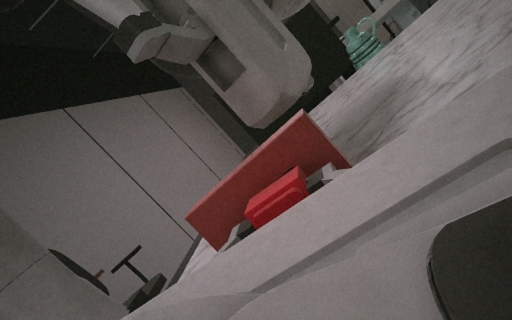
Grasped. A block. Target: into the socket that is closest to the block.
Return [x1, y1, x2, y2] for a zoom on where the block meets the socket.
[210, 120, 380, 290]
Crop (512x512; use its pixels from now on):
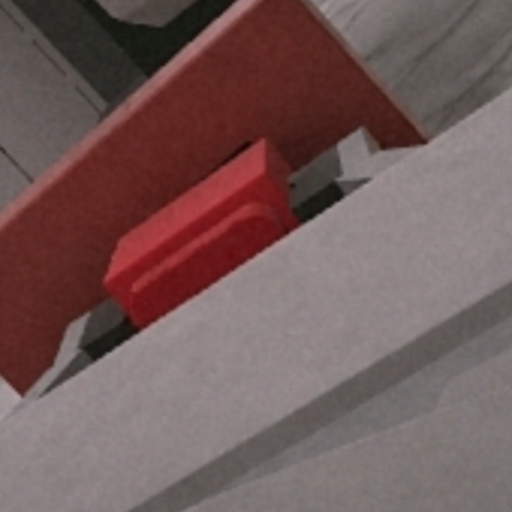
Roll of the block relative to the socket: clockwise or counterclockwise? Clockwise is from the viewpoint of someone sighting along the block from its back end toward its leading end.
Clockwise
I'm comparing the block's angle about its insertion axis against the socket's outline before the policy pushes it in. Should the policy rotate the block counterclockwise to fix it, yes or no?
Yes.
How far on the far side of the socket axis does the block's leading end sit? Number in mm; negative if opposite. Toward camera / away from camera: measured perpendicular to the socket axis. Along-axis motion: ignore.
-1.6
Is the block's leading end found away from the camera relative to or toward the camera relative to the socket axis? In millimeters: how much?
Toward, 1.6 mm
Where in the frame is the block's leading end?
(246, 259)
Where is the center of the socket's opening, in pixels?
(240, 266)
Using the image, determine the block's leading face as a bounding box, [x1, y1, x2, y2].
[118, 136, 376, 374]
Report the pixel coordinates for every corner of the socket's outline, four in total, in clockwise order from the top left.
(109, 256), (248, 139), (374, 276), (233, 384)
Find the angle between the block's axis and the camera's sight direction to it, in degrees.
23 deg
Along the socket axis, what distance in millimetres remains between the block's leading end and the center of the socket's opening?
0.7 mm
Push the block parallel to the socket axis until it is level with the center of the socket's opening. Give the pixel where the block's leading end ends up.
(246, 258)
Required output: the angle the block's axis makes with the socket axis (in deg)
1 deg
